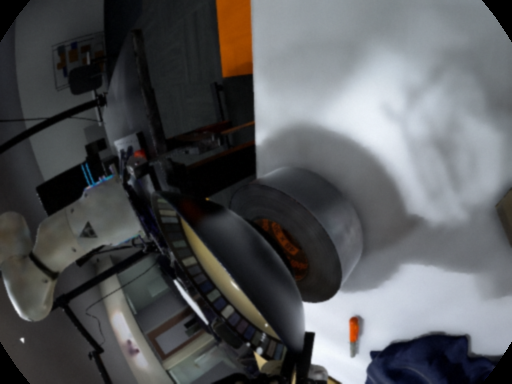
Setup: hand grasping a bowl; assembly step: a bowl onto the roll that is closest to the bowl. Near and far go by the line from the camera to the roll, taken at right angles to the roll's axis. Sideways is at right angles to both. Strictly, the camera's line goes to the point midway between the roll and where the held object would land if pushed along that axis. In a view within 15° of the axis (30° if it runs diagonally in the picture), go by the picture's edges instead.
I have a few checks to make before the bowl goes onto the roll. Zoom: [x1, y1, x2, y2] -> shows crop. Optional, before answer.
[190, 140, 420, 370]
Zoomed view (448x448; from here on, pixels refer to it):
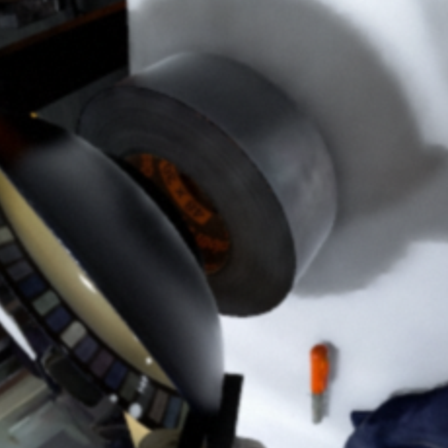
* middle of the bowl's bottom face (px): [132, 227]
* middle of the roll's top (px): [168, 217]
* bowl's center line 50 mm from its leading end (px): [57, 285]
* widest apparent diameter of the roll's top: 279 px
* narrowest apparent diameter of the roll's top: 152 px
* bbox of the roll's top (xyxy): [76, 86, 295, 317]
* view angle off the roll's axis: 59.7°
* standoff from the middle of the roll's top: 15.7 mm
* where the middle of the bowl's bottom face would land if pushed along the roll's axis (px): [153, 210]
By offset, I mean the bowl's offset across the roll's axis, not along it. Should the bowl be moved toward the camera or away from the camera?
toward the camera
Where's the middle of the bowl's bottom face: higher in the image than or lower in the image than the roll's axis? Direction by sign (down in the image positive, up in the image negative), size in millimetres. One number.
-7.8
